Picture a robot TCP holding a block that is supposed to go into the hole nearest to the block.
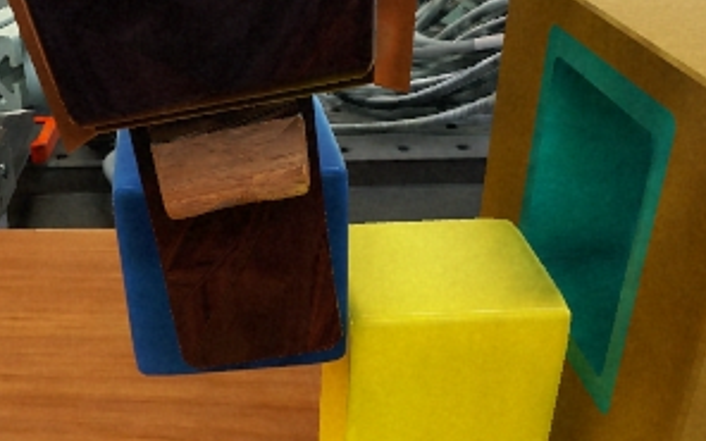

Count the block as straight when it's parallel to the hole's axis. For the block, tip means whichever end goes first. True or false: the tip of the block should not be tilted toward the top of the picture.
True
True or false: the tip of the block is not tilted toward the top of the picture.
False
